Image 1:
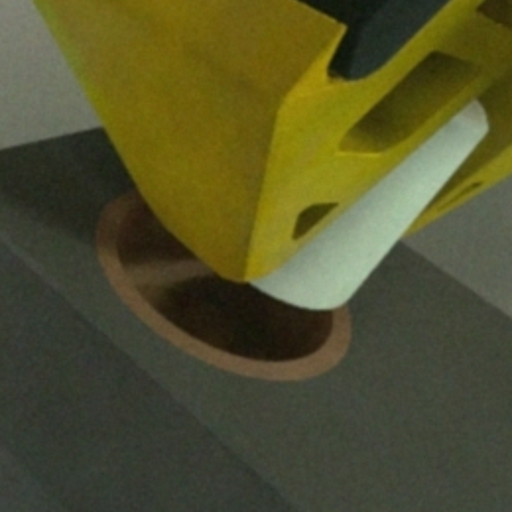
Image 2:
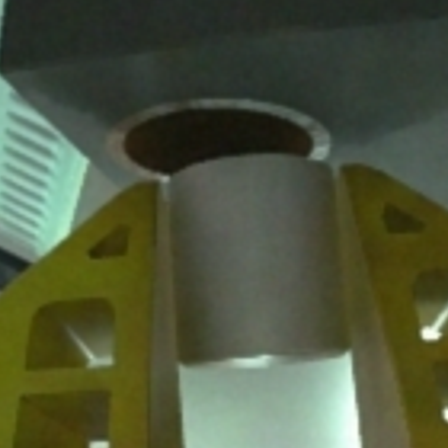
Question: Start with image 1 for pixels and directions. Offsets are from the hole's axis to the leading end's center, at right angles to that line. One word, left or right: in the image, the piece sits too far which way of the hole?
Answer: right

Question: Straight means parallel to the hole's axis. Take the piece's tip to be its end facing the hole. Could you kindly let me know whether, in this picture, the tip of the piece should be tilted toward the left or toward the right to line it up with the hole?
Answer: The tip should be tilted toward the right.

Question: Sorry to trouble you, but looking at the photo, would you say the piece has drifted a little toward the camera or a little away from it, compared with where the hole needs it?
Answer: away

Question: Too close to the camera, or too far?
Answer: Too far.
